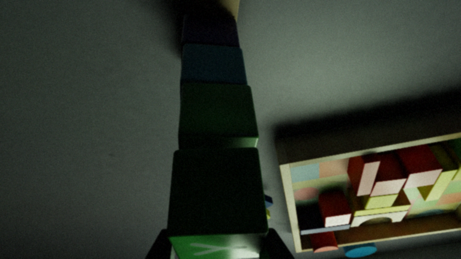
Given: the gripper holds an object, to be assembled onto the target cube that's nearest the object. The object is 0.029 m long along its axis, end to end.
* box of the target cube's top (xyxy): [177, 134, 260, 180]
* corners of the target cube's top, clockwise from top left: x=177, y=134, x=260, y=135, x=249, y=180, x=180, y=180
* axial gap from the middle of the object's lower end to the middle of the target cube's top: 3.9 mm
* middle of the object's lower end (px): x=217, y=168
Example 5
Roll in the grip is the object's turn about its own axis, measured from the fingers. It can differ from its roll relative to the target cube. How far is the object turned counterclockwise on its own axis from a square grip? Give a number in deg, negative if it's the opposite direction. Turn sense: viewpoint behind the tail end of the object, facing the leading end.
5
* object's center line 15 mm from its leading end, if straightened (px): x=218, y=204
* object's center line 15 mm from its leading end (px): x=218, y=206
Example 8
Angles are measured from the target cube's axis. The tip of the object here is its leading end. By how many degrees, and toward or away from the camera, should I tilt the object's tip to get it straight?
4 degrees, away from the camera.
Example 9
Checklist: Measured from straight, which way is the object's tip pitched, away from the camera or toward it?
The tip is pitched 4° toward the camera.
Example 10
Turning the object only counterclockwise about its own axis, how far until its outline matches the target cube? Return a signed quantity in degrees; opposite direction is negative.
-5
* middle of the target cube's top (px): x=217, y=159
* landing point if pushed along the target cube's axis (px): x=216, y=160
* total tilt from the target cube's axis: 4°
